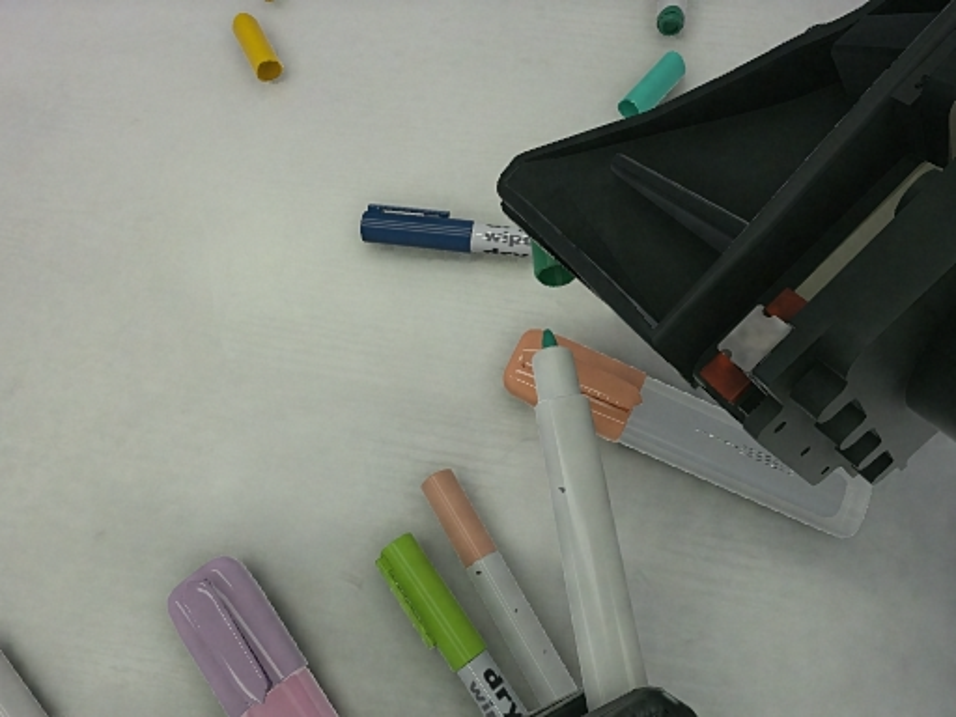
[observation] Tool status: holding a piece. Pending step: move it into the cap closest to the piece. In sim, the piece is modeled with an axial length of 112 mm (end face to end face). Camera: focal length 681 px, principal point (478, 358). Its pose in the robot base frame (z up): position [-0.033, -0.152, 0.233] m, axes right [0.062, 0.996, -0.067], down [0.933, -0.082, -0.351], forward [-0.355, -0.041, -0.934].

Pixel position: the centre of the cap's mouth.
(557, 275)
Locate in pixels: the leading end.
(546, 329)
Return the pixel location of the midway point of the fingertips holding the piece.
(602, 686)
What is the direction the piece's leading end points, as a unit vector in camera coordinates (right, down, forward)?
[-0.14, -0.92, 0.37]
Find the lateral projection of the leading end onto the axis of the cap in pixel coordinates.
(566, 344)
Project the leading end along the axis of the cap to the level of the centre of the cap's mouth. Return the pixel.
(538, 257)
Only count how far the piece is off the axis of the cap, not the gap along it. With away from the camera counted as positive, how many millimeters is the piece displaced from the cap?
-10 mm
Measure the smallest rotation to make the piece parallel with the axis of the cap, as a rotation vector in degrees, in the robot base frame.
[0, -2, -4]
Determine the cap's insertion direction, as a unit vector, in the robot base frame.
[-1.00, 0.00, -0.05]
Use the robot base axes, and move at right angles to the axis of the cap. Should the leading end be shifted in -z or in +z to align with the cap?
-z
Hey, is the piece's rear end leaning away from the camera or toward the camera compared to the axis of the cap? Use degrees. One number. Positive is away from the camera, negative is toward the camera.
2
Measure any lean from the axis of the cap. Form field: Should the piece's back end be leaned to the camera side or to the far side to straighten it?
The back end should be leaned 2° to the camera side.
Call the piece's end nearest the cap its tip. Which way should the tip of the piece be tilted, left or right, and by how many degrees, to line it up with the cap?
Right, 4 degrees
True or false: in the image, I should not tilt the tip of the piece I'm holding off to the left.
True
